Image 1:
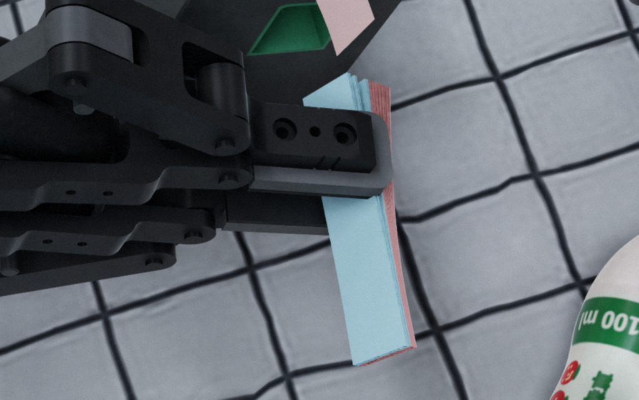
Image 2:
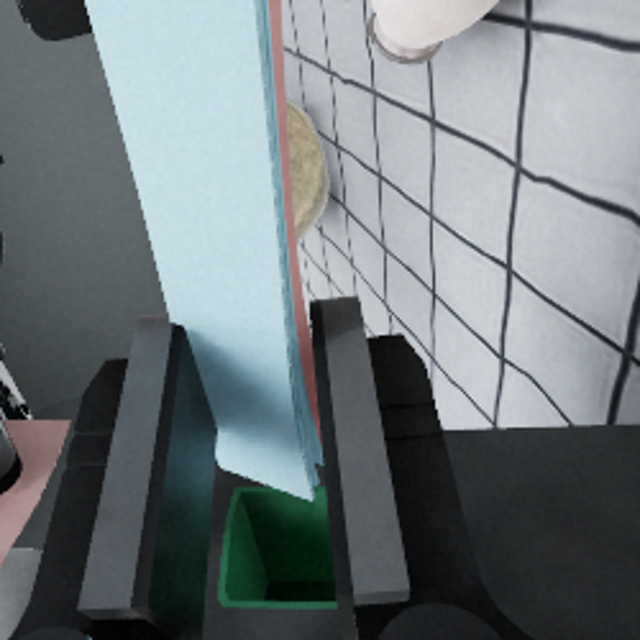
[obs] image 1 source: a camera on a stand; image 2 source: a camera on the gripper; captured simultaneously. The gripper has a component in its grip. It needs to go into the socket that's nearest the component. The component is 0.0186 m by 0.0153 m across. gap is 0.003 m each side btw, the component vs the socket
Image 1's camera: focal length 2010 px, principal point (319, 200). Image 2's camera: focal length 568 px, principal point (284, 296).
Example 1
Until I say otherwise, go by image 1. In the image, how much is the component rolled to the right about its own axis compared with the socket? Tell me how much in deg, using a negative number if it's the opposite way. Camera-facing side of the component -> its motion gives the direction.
20

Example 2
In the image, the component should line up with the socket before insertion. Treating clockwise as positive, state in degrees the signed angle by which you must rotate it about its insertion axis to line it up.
-20°

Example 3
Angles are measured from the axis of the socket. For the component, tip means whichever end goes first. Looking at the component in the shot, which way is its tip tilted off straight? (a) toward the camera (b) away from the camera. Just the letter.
b

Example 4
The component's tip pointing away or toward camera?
away

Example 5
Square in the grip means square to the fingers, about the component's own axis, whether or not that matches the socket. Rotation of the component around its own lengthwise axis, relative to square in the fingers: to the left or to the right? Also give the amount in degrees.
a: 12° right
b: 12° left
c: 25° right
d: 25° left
c

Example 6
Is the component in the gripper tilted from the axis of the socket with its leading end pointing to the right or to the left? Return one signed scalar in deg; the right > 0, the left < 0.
9

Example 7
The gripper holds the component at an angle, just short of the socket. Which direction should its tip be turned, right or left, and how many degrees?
Left, 9 degrees

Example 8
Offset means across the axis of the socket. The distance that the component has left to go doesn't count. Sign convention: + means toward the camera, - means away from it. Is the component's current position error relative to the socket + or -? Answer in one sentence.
The error is -.

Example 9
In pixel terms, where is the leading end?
(346, 91)

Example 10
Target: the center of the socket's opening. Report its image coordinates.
(302, 28)

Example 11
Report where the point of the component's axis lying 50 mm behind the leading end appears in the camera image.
(369, 264)

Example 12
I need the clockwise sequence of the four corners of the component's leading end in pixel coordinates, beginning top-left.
(302, 98), (348, 70), (389, 85), (343, 111)

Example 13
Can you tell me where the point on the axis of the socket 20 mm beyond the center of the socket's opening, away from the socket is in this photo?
(322, 93)

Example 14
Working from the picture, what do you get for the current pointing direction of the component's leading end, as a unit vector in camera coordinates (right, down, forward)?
[-0.11, -0.91, 0.41]

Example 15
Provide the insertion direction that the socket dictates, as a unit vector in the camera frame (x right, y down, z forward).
[-0.27, -0.89, 0.37]

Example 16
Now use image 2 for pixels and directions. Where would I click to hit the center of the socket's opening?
(292, 542)

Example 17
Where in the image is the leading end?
(281, 444)

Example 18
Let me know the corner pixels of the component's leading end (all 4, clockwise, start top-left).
(253, 394), (343, 422), (312, 501), (216, 466)

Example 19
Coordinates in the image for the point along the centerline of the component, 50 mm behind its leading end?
(230, 225)

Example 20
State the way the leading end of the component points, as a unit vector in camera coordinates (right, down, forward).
[0.11, 0.67, 0.73]

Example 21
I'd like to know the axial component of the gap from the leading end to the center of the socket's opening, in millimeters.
20.0 mm

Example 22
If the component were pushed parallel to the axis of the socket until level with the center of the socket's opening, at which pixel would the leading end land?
(295, 507)

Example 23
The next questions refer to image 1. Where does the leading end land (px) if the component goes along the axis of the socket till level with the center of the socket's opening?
(326, 27)
